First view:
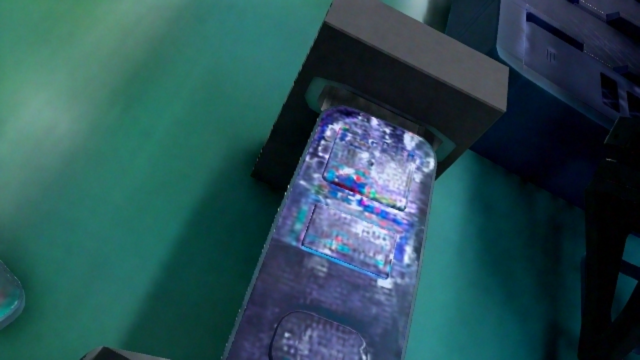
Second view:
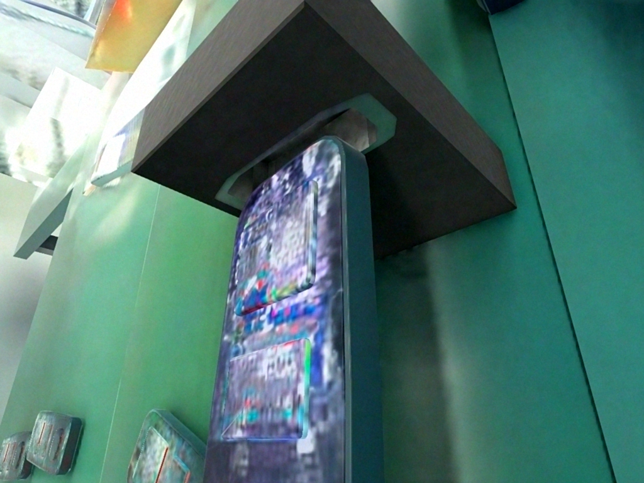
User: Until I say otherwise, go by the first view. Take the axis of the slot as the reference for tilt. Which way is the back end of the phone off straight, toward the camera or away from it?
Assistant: Toward the camera, by 2°.
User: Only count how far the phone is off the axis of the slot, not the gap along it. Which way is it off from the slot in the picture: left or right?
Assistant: Right
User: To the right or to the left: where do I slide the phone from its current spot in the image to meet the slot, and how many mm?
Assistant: To the left, 1 mm
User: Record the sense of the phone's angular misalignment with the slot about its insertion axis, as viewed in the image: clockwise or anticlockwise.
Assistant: anticlockwise
